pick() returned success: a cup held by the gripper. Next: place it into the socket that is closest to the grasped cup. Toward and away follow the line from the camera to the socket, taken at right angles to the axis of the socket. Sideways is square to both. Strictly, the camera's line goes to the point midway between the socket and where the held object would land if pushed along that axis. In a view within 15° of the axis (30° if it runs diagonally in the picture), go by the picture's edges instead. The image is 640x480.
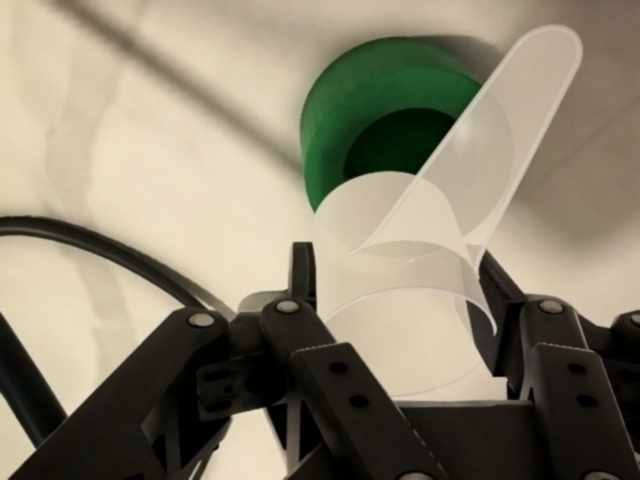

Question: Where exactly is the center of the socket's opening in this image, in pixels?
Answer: (409, 172)
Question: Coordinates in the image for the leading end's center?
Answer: (380, 222)
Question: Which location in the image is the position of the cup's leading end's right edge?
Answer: (447, 202)
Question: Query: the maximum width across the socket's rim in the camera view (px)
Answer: 138 px
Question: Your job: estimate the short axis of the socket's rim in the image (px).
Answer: 117 px
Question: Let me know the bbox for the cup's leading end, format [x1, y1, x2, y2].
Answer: [313, 168, 448, 269]
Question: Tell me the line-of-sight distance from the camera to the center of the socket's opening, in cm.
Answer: 20.0 cm
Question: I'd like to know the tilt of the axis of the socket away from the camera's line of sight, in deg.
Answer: 30.0°
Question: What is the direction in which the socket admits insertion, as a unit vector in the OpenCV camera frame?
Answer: [-0.08, -0.55, 0.83]
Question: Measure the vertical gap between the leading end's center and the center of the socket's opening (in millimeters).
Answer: 22.9 mm
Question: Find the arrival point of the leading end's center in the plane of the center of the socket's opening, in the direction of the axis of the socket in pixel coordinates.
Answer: (369, 188)
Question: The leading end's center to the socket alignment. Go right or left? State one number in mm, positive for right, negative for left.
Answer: +14.7
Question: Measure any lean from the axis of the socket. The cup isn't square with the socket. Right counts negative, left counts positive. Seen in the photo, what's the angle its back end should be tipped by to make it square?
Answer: -5.9°
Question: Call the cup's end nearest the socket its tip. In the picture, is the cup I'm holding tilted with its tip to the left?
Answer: No
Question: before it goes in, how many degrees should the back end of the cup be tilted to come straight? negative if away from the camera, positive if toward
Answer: +8.9°
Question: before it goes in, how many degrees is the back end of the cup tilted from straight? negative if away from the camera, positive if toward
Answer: -8.9°
